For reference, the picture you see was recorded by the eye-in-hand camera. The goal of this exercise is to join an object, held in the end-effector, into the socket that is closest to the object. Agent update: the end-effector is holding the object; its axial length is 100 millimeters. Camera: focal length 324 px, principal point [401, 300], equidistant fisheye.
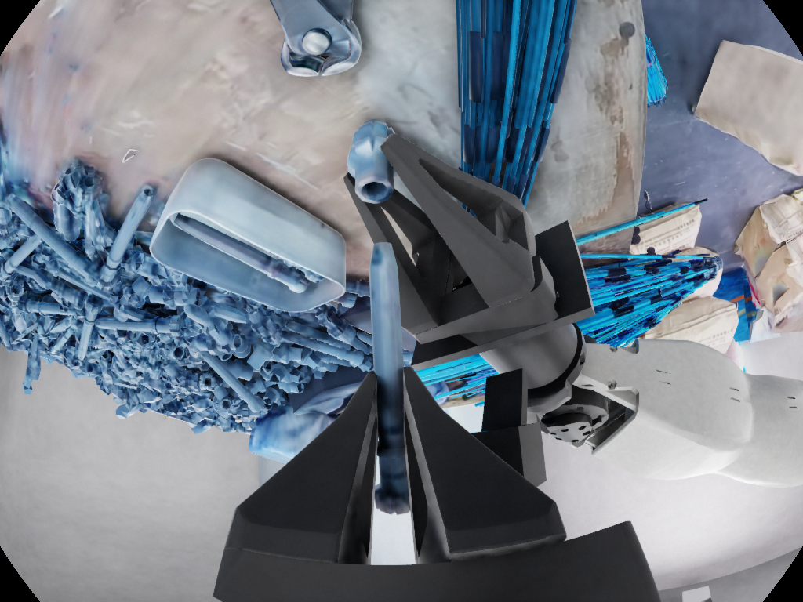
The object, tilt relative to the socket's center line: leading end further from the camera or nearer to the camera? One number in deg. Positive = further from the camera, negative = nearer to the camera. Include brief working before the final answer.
If it were straight, the object would be seen about 55° from end-on
It's seen about 75° from end-on
Its rear end leans 75 - 55 = 20° further from the camera, so its leading end points nearer to the camera
So: -20

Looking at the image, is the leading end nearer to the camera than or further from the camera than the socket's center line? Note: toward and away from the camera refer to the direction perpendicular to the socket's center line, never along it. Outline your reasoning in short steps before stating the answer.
Leading end at [382, 244], socket at [374, 191]
Gap along the axis ≈ 21.7 mm
Pushed straight in, it lands at [380, 201]
Its miss has a component of 10.2 px further from the camera
Scale that way ≈ 1.71 px/mm
Offset = 10.2 / 1.71 = 6.0 mm
So: further

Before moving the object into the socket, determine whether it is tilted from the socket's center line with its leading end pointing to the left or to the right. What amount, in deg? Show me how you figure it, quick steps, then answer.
Leading end at [382, 244]
50 mm back along its center line: [389, 382]
If it were straight, that would be at [388, 382]
The difference has a component of 1.8 px to the right
At about 3.03 px/mm, that's 1.8 / 3.03 = 0.6 mm
Its rear end leans asin(0.6 / 50) = 1° that way, so its leading end points to the left
So: left, 1 degree

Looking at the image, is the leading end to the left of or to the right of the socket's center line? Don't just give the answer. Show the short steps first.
Leading end at [382, 244], socket at [374, 191]
Gap along the axis ≈ 21.7 mm
Pushed straight in, it lands at [380, 201]
Its miss has a component of 5.7 px to the right
Scale that way ≈ 2.52 px/mm
Offset = 5.7 / 2.52 = 2.3 mm
So: right

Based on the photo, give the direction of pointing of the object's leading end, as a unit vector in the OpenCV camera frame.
[-0.06, -0.99, 0.09]
